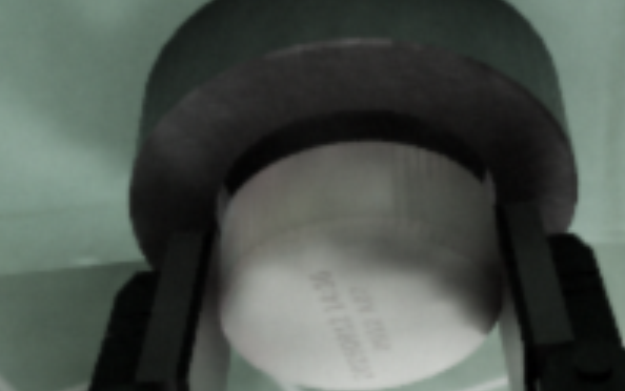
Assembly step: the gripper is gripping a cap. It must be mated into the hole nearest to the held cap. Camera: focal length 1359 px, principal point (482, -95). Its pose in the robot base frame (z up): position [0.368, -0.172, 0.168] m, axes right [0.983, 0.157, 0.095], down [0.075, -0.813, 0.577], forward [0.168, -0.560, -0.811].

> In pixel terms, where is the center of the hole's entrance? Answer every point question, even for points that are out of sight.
(357, 210)
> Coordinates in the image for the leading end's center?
(360, 228)
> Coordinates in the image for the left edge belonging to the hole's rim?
(216, 217)
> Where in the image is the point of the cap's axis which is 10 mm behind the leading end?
(361, 284)
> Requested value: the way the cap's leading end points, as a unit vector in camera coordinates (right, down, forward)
[-0.09, -0.64, 0.76]
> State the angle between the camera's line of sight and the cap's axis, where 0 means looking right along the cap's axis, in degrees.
54
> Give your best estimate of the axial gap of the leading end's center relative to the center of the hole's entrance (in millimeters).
3.7
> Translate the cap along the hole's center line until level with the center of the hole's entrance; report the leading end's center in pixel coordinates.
(359, 209)
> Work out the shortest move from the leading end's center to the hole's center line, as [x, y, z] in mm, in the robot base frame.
[-0.3, -0.2, 0.0]
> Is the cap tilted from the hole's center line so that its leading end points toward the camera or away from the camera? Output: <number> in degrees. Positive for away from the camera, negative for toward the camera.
-5
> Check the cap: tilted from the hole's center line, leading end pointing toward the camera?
Yes
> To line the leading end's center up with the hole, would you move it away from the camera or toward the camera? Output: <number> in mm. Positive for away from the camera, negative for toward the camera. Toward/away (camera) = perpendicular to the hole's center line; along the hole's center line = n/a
0.1
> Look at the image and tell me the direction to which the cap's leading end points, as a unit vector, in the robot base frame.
[-0.01, 0.09, -1.00]
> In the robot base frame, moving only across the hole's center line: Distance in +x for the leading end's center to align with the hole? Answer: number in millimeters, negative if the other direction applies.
-0.3
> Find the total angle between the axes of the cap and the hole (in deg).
5
